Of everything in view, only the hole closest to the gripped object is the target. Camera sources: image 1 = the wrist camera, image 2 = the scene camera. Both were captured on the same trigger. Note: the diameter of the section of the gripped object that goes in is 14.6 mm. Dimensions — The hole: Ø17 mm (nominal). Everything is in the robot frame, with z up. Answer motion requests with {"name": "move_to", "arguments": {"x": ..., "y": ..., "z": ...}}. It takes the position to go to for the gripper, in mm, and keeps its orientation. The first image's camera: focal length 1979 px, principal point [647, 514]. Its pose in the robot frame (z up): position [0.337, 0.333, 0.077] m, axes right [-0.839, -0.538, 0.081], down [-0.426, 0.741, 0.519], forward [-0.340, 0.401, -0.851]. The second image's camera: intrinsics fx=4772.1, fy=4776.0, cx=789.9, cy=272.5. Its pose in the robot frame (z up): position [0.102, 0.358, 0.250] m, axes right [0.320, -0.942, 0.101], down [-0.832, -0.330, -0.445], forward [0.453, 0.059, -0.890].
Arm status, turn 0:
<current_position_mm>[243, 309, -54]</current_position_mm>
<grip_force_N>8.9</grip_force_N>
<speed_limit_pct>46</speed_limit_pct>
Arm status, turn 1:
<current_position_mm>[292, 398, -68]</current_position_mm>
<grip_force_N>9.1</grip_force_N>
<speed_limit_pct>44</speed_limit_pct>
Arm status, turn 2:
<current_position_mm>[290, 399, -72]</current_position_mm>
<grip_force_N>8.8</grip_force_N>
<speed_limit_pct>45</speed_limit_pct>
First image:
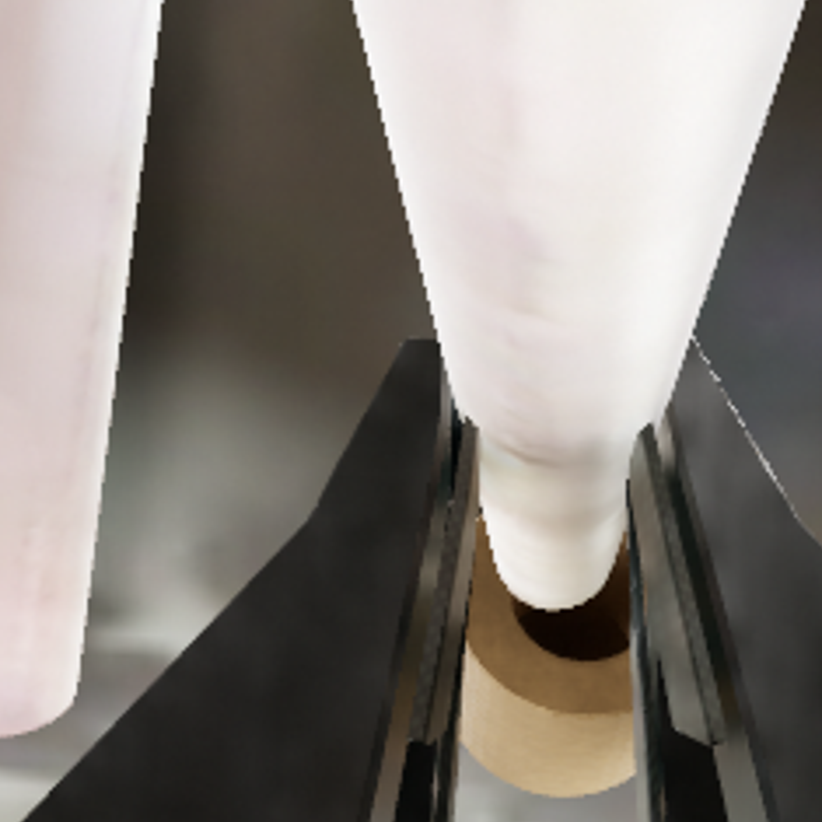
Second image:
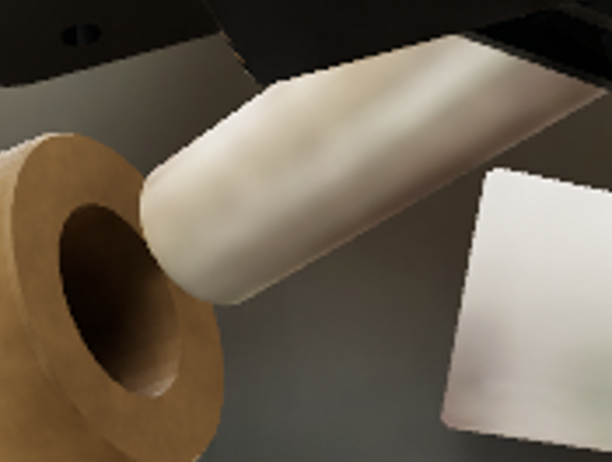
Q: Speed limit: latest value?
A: 45%

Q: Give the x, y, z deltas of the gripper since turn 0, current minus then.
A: [47, 90, -18]

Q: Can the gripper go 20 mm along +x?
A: {"name": "move_to", "arguments": {"x": 310, "y": 399, "z": -72}}

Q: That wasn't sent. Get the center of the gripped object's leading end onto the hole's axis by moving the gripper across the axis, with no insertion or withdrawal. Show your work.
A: Now at [290, 399, -72]
Move by [-4, -1, 2]
x: 290 - 4 = 286
y: 399 - 1 = 398
z: -72 + 2 = -70
So: {"name": "move_to", "arguments": {"x": 286, "y": 398, "z": -70}}
